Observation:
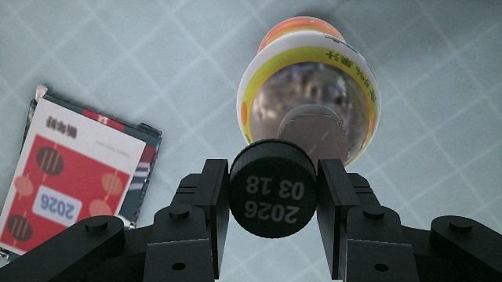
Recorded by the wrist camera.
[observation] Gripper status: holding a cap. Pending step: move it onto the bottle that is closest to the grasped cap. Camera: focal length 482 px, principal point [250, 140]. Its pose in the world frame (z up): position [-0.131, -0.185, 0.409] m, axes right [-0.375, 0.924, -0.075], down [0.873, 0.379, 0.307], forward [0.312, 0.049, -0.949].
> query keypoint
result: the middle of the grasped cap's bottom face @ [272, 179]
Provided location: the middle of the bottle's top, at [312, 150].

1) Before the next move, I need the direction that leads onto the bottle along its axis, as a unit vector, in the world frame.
[0.00, 0.00, -1.00]
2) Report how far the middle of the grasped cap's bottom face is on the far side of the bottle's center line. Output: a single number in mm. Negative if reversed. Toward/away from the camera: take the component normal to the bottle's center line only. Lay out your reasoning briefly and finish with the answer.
Leading end at [272, 179], bottle at [312, 150]
Gap along the axis ≈ 6.1 mm
Pushed straight on, it lands at [273, 173]
Its miss has a component of 22.5 px to the far side
Scale that way ≈ 2.63 px/mm
Offset = 22.5 / 2.63 = 8.6 mm
Final answer: +8.6
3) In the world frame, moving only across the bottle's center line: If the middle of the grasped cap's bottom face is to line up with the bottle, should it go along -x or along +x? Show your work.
Move right ≈ 14.2 mm, along [-0.42, 0.91, 0.00]
Move to the far side ≈ -8.5 mm, along [0.91, 0.42, 0.00]
x: 14.2 × -0.42 + -8.5 × 0.91 = -13.7 mm
Final answer: -x
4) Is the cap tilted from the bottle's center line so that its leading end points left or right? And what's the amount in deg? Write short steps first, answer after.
Leading end at [272, 179]
10 mm back along its center line: [272, 191]
If it were straight, that would be at [271, 191]
The difference has a component of 1.4 px right
At about 3.05 px/mm, that's 1.4 / 3.05 = 0.5 mm
Its tail end leans asin(0.5 / 10) = 3° that way, so its leading end points left
Final answer: 3° left
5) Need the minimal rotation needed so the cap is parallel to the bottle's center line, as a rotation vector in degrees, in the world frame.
[2, 1, 0]
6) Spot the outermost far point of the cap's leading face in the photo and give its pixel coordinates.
[273, 219]
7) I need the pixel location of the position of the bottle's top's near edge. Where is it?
[312, 115]
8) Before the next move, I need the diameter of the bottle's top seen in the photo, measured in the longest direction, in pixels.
72
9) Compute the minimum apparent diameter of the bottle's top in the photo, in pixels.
66
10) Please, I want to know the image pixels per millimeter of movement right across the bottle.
2.9
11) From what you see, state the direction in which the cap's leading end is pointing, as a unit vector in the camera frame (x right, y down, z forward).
[0.03, -0.31, 0.95]
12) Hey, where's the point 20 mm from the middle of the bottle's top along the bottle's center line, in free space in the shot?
[315, 170]
